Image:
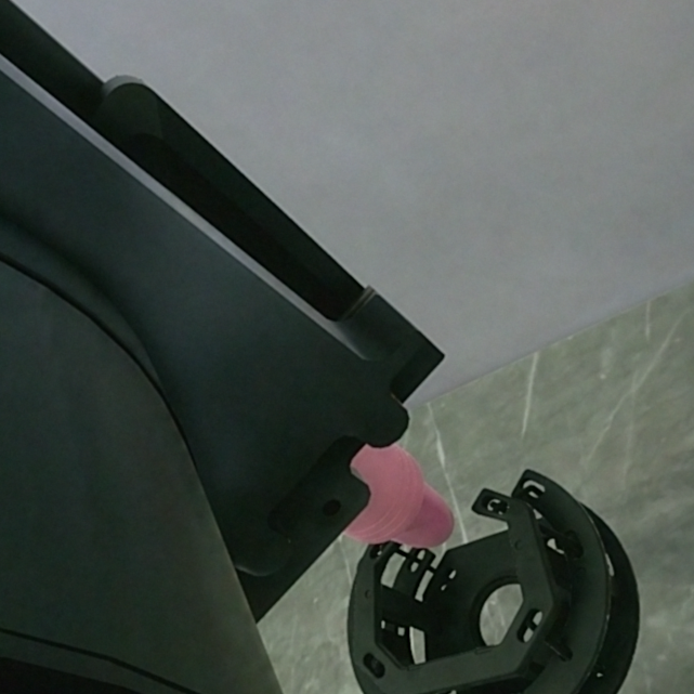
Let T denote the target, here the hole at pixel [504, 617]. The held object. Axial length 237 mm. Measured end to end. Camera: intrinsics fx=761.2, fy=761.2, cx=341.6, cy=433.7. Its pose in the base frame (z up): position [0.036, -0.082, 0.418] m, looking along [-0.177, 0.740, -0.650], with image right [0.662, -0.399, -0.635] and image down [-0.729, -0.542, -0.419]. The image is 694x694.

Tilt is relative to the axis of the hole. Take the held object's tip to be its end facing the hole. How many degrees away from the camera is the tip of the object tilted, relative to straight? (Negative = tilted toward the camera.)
7°
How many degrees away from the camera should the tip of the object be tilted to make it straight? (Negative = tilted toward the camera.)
-7°
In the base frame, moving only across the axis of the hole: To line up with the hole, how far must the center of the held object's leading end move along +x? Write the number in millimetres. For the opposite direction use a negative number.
-11.8
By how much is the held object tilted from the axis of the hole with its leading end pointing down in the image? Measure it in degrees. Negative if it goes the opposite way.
-1
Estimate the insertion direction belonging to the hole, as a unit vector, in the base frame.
[0.00, 0.00, -1.00]
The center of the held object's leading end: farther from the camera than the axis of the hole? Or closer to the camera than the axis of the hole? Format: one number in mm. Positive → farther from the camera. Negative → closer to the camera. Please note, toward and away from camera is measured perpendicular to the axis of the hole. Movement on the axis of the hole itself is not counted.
10.8
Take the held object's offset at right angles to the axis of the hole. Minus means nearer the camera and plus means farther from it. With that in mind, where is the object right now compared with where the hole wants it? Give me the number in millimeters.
+10.8 mm
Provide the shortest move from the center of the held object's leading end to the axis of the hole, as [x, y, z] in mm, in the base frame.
[-11.8, -15.5, 0.0]
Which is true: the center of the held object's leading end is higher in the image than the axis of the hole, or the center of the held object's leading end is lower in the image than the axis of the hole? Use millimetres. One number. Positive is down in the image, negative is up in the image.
-16.2
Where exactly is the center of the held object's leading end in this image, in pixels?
[434, 525]
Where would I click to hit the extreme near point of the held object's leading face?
[453, 535]
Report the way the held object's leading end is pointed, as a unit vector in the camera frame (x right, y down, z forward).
[0.57, 0.36, 0.74]
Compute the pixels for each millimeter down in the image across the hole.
2.6
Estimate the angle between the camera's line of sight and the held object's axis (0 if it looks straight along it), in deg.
33
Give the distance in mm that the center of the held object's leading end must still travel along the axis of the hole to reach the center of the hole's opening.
49.1 mm
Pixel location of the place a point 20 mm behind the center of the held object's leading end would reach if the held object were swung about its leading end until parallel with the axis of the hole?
[401, 505]
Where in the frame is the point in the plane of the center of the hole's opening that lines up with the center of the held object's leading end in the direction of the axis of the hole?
[503, 568]
